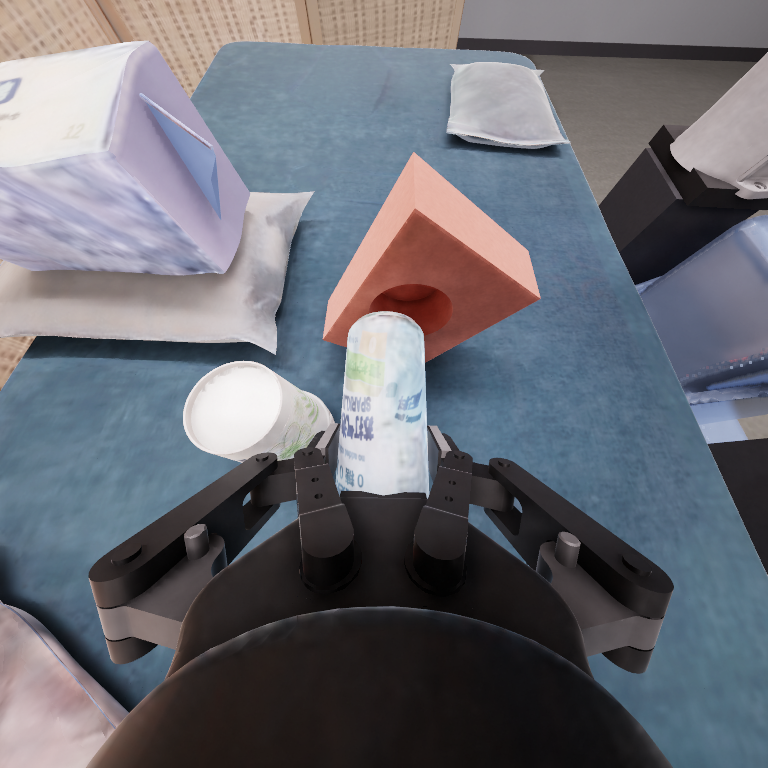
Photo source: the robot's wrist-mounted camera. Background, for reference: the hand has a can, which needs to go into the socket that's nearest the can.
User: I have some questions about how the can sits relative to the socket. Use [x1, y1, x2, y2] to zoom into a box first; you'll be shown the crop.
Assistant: [210, 180, 570, 540]
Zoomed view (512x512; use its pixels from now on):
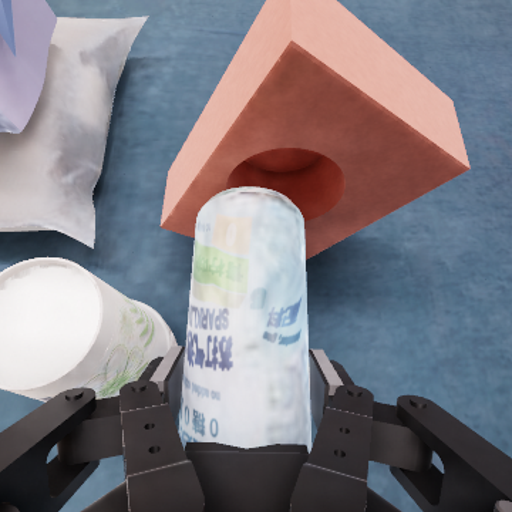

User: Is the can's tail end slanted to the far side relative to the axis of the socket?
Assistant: yes

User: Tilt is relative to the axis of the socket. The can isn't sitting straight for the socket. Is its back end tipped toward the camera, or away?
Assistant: Away

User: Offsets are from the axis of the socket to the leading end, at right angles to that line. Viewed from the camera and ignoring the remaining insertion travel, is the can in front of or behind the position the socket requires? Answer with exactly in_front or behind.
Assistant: behind

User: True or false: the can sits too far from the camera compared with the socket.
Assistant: True

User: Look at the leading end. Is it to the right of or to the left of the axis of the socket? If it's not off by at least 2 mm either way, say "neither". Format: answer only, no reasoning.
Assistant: left

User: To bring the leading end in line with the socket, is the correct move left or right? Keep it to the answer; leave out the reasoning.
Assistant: right

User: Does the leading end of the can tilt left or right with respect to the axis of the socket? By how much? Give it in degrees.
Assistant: 0°

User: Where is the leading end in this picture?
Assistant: [250, 214]

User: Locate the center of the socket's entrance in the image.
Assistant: [284, 192]

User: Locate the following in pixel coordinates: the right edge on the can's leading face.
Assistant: [297, 214]

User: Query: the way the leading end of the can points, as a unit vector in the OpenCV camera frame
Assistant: [0.03, -0.95, 0.32]

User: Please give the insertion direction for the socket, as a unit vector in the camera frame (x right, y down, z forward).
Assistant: [0.03, -0.93, 0.36]

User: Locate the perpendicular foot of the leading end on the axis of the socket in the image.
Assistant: [284, 202]

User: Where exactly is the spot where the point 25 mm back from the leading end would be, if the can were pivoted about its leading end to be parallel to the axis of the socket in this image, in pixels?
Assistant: [249, 257]

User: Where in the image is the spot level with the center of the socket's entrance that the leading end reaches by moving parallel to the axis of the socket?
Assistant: [250, 204]

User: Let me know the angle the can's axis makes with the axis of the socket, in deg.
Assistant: 2
